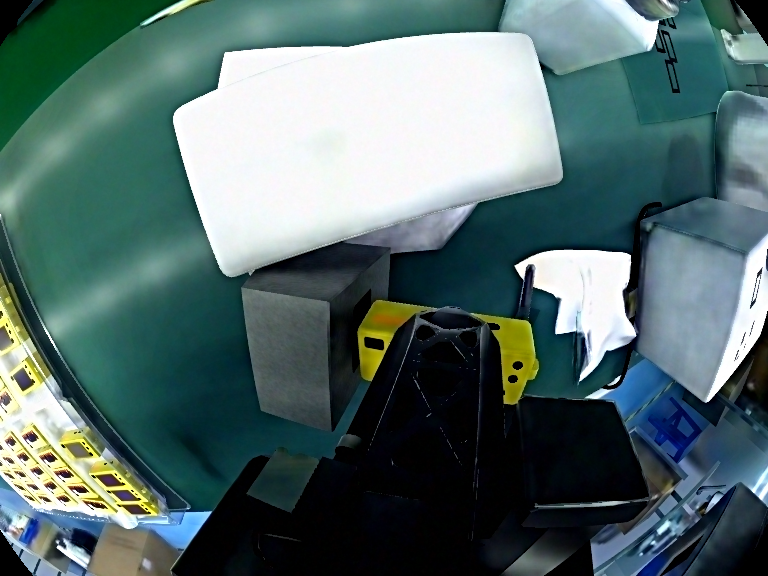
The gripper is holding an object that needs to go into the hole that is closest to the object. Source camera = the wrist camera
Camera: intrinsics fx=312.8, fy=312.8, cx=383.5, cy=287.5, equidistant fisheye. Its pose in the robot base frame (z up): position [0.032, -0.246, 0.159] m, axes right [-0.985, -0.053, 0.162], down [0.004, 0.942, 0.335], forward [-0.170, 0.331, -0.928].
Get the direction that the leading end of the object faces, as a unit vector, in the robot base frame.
[0.90, 0.01, -0.43]
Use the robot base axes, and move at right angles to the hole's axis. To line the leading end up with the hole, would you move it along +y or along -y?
-y
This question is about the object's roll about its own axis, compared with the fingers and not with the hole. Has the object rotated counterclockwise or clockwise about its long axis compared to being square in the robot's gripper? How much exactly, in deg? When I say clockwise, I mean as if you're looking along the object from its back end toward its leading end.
counterclockwise, 7°
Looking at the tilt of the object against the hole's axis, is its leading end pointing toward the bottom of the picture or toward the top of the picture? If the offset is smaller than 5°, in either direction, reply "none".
none
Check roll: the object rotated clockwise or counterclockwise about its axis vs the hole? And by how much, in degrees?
counterclockwise, 11°
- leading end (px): (366, 339)
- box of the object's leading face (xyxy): [355, 298, 375, 379]
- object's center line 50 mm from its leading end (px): (497, 360)
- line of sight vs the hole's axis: 75°
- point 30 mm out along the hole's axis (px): (437, 341)
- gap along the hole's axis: 3.2 mm
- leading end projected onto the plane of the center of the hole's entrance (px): (358, 338)
